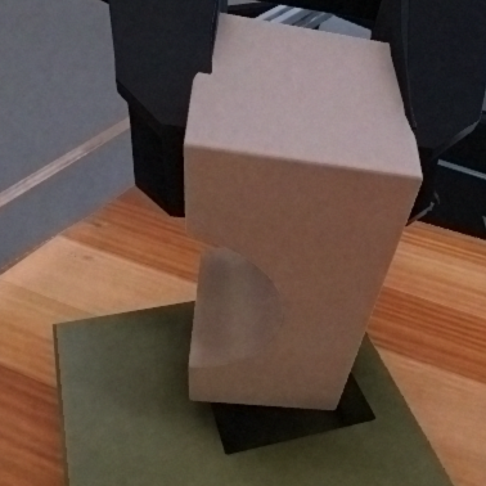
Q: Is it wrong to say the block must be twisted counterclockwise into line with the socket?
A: No
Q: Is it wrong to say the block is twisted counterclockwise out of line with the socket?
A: Yes
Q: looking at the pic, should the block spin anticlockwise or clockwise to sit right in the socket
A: anticlockwise
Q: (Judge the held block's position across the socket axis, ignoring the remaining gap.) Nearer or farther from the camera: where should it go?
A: nearer
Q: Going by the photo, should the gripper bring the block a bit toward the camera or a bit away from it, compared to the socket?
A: A bit toward the camera, 4.9 mm.
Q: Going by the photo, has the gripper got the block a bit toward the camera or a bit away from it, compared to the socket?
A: A bit away from the camera, 4.9 mm.
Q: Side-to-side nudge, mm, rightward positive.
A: 3.5 mm
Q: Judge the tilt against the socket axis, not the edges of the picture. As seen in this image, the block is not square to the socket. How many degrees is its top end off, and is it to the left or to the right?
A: 7 degrees, to the right
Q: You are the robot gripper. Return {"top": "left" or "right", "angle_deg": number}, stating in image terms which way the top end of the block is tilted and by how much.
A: {"top": "right", "angle_deg": 7}
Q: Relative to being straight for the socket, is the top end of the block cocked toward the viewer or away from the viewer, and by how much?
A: Toward the viewer, 13°
